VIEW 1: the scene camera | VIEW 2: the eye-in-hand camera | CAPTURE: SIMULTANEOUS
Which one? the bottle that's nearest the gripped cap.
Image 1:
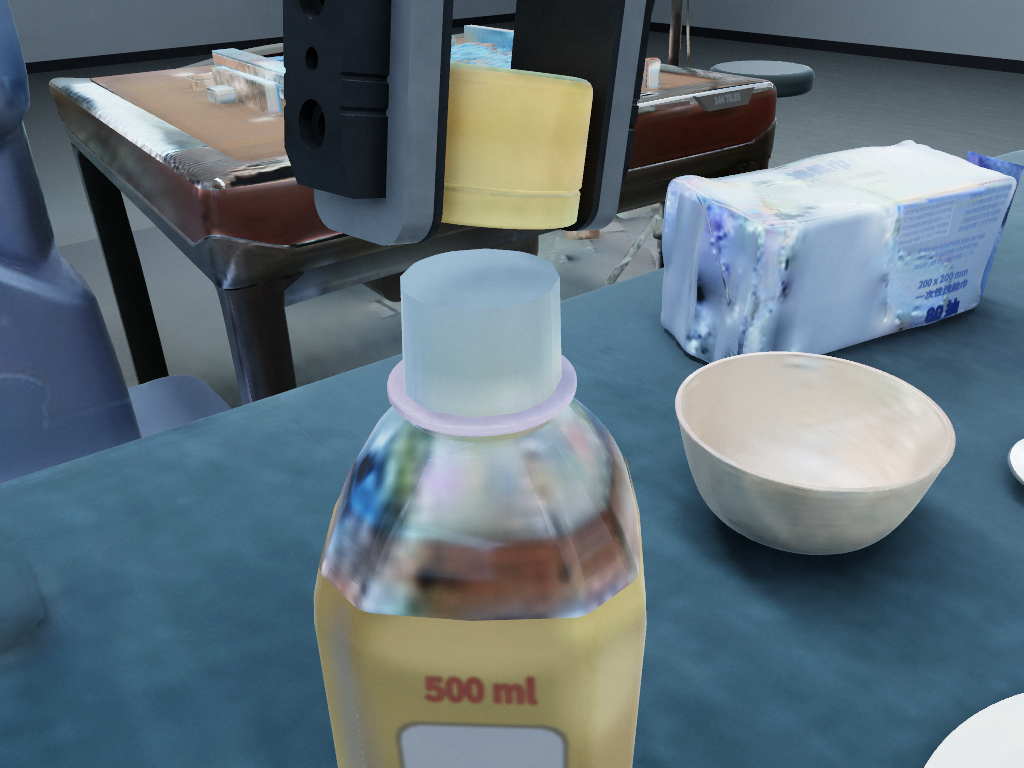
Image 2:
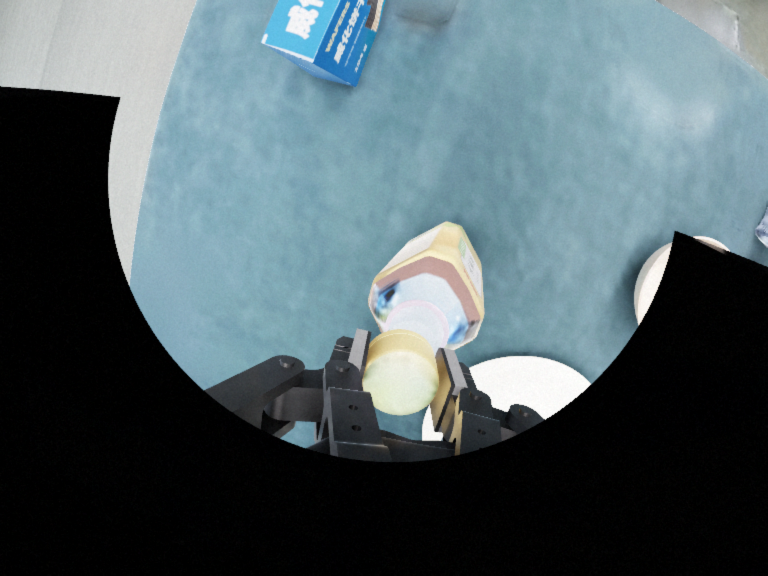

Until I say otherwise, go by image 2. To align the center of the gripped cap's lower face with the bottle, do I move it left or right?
Right
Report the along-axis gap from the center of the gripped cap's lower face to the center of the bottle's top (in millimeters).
12 mm
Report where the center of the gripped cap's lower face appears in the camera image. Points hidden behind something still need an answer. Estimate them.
(399, 361)
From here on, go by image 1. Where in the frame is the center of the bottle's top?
(479, 276)
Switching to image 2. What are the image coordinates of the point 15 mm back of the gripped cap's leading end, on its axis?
(400, 377)
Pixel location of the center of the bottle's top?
(410, 346)
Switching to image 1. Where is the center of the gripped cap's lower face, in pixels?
(475, 210)
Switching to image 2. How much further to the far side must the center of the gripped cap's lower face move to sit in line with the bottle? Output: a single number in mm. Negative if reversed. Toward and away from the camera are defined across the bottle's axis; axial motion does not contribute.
-3
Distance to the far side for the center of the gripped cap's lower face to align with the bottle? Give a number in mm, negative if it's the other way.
-3
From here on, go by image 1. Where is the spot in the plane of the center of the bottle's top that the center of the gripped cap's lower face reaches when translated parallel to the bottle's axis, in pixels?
(478, 284)
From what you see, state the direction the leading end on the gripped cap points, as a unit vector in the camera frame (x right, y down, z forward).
[-0.10, 0.94, 0.33]
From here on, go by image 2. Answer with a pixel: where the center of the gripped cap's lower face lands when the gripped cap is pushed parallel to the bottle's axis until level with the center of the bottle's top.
(404, 349)
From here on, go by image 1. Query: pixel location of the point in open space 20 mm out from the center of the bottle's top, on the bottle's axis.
(474, 157)
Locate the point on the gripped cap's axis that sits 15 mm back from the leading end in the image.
(484, 111)
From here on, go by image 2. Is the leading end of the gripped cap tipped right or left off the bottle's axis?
Left
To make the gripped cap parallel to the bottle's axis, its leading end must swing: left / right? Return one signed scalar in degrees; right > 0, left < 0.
12
